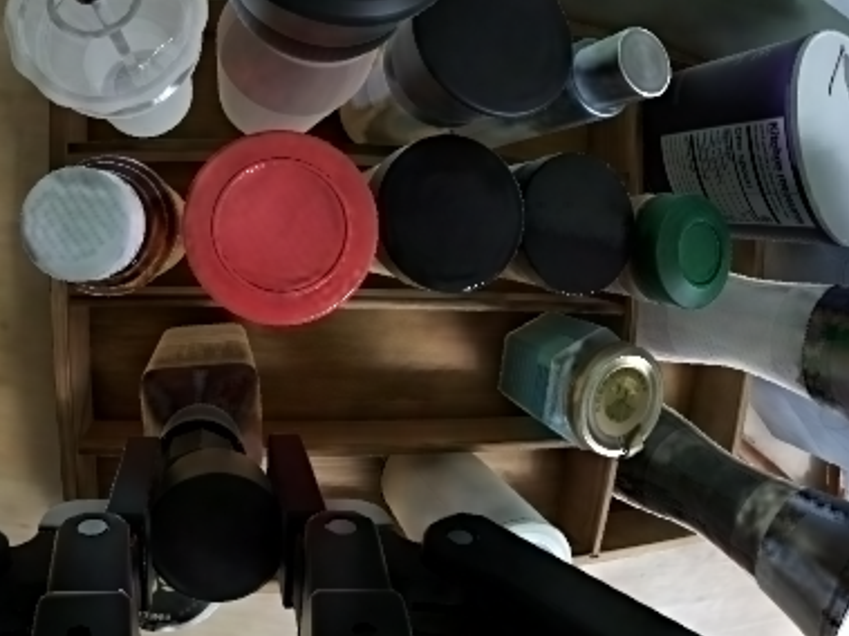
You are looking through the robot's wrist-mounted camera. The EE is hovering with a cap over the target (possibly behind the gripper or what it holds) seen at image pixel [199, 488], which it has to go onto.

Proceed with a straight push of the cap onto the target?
No. Tilt the cap's rear end 5° away from the viewer, pivoting on its leading end. Shift the cap 3.8 mm to the left and 4.4 mm away from the viewer. Then slide it straight on.
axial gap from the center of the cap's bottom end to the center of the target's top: 18.9 mm
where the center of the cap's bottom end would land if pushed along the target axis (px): (215, 472)
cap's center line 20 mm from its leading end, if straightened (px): (215, 550)
